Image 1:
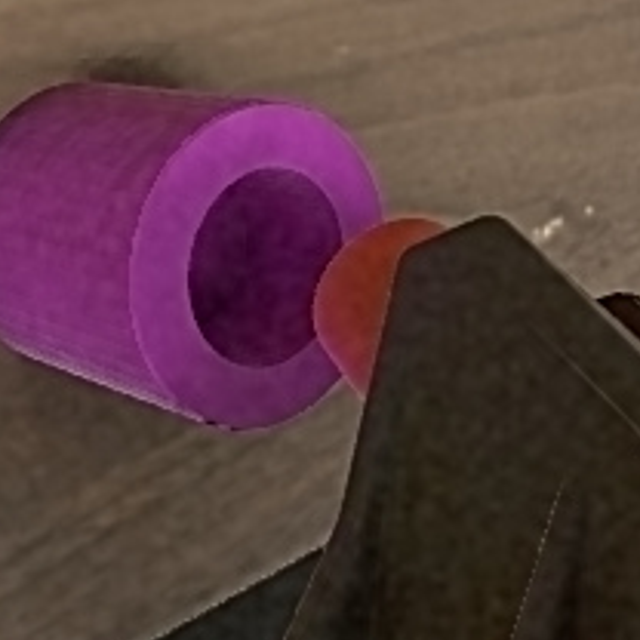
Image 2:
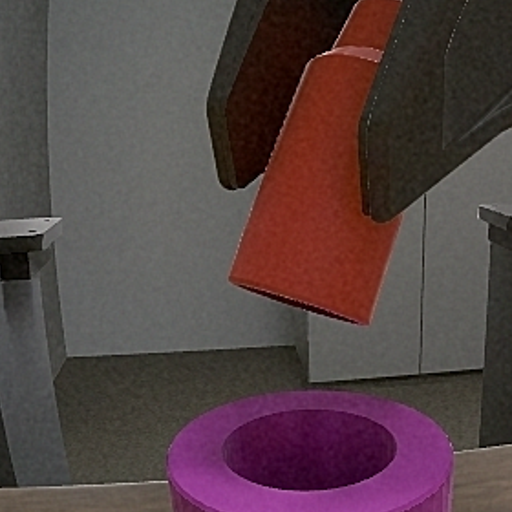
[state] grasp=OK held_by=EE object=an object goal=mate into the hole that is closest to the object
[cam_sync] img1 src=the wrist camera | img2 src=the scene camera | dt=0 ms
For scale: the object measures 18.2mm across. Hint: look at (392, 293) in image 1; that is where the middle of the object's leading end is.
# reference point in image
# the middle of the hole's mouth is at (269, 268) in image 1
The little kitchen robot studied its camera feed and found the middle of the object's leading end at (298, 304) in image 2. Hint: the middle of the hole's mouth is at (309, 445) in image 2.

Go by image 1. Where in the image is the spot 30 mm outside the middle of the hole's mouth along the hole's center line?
(465, 312)

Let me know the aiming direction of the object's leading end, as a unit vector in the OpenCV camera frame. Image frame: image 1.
[-0.49, -0.44, 0.75]

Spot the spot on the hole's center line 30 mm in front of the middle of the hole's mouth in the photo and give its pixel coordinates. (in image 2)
(303, 213)

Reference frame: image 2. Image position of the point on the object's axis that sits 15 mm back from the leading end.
(336, 188)

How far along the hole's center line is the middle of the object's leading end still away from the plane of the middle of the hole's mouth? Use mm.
19.0 mm

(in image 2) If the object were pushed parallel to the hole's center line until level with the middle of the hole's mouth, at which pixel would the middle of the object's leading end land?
(303, 445)

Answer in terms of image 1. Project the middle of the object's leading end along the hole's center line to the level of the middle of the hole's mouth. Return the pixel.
(274, 266)

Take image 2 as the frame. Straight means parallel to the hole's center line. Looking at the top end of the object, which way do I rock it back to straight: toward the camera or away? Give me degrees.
Toward the camera, 19.0°

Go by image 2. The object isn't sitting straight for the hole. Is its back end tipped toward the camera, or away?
Away

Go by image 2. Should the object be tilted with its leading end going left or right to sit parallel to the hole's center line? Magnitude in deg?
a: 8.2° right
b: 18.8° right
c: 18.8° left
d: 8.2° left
b

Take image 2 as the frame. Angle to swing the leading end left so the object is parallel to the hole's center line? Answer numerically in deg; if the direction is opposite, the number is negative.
-18.8
